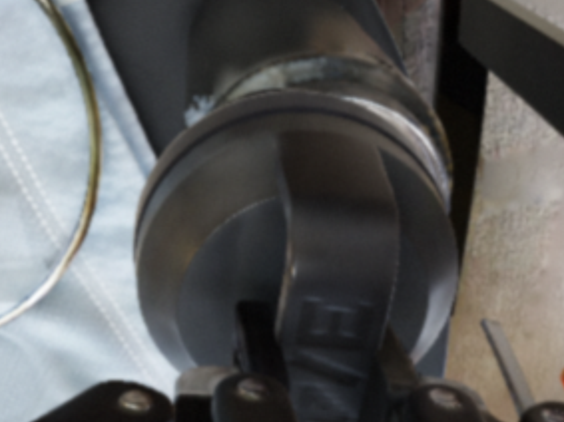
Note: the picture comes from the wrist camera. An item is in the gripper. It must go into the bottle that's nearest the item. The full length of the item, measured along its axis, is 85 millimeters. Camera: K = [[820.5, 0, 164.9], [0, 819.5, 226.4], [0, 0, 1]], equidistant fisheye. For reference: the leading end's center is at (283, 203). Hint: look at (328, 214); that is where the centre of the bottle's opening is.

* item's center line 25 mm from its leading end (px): (291, 246)
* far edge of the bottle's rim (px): (352, 312)
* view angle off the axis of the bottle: 27°
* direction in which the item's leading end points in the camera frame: [0.05, -0.45, 0.89]
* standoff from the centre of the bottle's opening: 7.4 mm
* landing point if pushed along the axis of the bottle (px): (281, 192)
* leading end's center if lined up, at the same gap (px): (331, 225)

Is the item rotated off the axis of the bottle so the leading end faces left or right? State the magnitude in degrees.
1° right

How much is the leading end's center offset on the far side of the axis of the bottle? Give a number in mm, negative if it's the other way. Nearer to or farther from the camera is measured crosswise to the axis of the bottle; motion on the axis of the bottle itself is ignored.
-10.6

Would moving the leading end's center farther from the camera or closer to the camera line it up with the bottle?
farther

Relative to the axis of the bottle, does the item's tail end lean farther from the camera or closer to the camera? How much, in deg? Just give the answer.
1° farther
